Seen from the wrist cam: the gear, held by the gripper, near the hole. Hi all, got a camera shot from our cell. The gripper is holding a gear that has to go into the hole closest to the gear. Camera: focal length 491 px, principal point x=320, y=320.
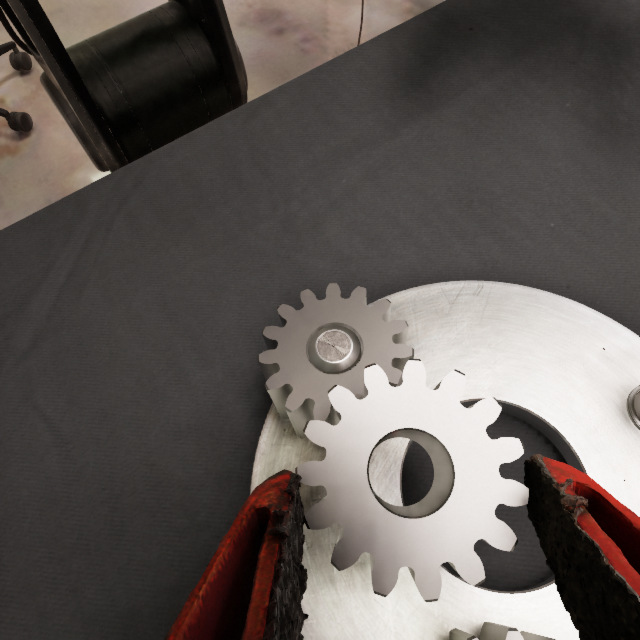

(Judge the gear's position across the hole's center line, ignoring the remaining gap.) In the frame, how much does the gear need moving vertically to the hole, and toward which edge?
0.9 mm, toward the top edge
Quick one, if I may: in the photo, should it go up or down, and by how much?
Up, 0.9 mm
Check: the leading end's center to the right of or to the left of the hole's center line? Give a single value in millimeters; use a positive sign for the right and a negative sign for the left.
-27.3
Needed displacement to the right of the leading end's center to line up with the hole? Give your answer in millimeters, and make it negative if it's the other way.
27.3
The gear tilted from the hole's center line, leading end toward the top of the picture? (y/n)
Yes
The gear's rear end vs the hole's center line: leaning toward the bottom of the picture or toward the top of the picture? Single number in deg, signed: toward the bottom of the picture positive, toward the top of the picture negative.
12
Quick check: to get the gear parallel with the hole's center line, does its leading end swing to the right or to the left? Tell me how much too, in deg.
0°
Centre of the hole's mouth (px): x=494, y=487
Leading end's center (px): x=400, y=471
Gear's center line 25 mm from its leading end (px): x=410, y=472
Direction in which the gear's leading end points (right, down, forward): [0.08, 0.29, 0.95]
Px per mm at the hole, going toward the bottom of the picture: 3.8
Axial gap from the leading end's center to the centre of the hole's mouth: 27.2 mm
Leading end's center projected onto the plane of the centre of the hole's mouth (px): x=395, y=492
